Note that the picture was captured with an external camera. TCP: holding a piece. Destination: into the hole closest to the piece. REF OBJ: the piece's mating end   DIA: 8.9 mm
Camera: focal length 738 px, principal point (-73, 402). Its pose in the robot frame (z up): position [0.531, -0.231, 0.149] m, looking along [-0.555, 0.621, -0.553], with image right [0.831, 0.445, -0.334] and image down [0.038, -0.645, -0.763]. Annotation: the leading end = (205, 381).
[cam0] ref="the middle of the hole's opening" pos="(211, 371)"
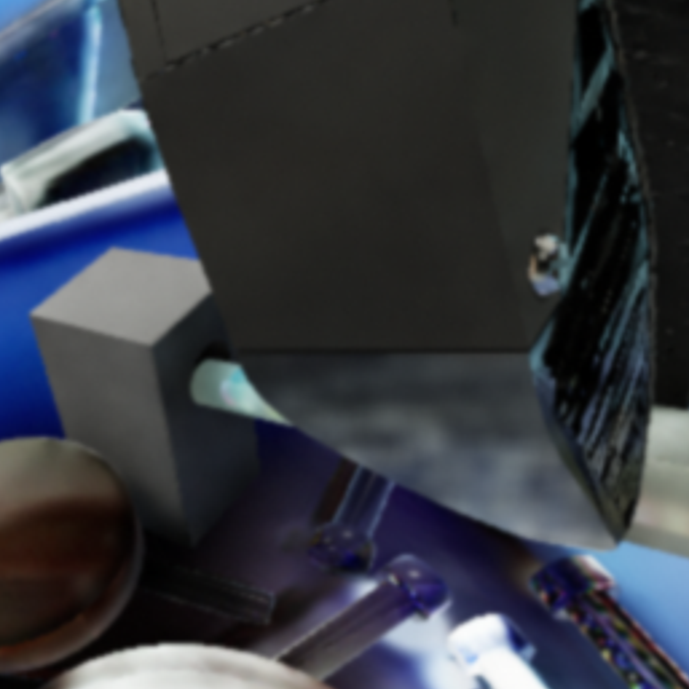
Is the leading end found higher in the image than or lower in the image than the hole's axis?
lower
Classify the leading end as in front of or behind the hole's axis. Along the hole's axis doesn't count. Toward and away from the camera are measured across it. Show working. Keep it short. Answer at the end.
Leading end at (205, 381), hole at (211, 371)
Gap along the axis ≈ 2.7 mm
Pushed straight in, it lands at (193, 378)
Its miss has a component of 15.0 px toward the viewer
Scale that way ≈ 2.6 px/mm
Offset = 15.0 / 2.6 = 5.8 mm
So: in front
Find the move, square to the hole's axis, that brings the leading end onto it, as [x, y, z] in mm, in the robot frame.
[2.1, 5.4, -2.4]
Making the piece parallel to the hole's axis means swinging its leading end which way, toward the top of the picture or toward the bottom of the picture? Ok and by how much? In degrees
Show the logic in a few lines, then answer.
Leading end at (205, 381)
50 mm back along its center line: (512, 447)
If it were straight, that would be at (511, 468)
The difference has a component of 20.8 px toward the top of the picture
At about 7.05 px/mm, that's 20.8 / 7.05 = 3.0 mm
Its tail end leans asin(3.0 / 50) = 3° that way, so its leading end points toward the bottom of the picture
So: up, 3 degrees
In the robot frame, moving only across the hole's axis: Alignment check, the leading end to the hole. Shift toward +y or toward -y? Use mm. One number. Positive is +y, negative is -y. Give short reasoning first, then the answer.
Move toward the bottom of the picture ≈ -2.3 mm, along [-0.26, -0.65, -0.72]
Move away from the viewer ≈ 5.8 mm, along [0.26, 0.67, -0.70]
y: -2.3 × -0.65 + 5.8 × 0.67 = 5.4 mm
So: 5.4
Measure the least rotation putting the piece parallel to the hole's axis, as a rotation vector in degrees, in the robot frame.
[2, 5, 0]
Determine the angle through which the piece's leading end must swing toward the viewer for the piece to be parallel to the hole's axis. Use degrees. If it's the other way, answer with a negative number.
4
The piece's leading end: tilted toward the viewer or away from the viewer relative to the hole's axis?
away
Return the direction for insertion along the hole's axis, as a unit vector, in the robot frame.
[-0.93, 0.37, 0.00]
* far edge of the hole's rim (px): (227, 375)
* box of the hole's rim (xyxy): [191, 340, 230, 401]
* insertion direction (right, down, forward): [-0.61, -0.27, 0.74]
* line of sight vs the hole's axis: 61 degrees
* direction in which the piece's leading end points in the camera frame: [-0.58, -0.21, 0.79]
